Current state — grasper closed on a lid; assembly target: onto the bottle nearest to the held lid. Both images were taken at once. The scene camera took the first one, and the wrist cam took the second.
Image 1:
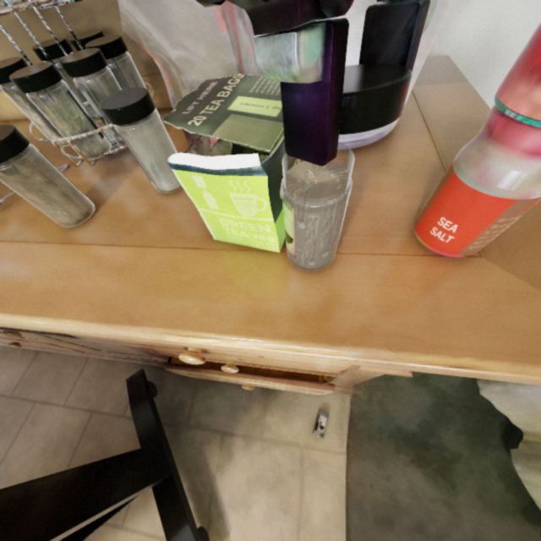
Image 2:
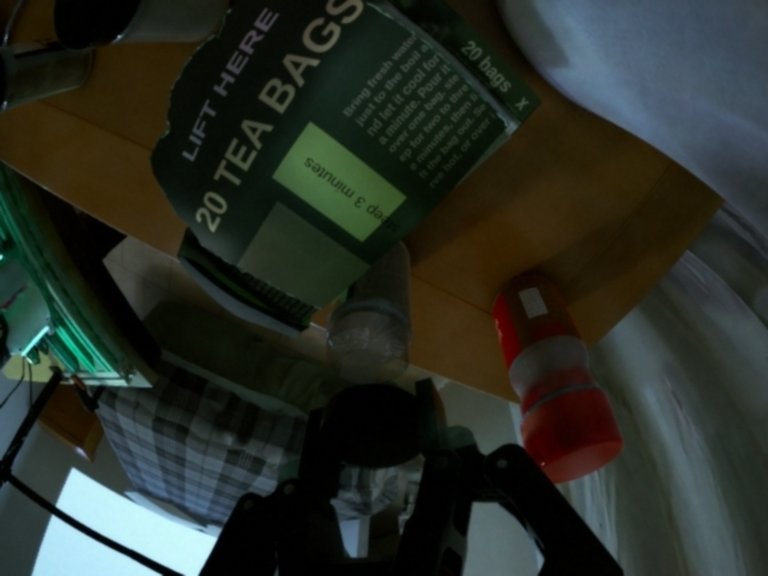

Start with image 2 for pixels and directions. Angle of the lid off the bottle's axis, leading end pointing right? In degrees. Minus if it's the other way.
-1

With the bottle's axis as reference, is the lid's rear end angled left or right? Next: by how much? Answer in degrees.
Right, 1°

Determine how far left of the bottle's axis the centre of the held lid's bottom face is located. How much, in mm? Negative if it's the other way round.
-5.8

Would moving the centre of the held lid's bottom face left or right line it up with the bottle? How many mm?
Left, 5.8 mm

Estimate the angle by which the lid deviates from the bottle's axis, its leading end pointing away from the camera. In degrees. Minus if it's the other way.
8

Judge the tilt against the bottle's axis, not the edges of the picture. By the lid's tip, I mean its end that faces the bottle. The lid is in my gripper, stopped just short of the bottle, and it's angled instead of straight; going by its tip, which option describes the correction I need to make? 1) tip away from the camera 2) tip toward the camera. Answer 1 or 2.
2

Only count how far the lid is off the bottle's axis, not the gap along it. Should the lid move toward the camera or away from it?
toward

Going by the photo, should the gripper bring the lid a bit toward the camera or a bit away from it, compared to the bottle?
A bit toward the camera, 11.3 mm.
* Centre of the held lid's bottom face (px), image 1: (344, 114)
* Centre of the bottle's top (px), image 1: (316, 177)
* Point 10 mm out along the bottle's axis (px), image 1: (317, 161)
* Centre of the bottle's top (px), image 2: (368, 340)
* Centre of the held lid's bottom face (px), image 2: (374, 419)
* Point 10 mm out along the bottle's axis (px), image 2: (367, 356)
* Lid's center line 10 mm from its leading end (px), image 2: (374, 437)
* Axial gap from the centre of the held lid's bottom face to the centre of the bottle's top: 37.0 mm
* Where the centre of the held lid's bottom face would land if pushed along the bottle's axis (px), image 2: (379, 357)
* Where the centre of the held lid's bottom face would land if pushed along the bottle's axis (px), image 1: (333, 185)

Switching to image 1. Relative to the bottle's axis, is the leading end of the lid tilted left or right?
Right

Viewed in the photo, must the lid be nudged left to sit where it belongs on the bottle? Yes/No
Yes
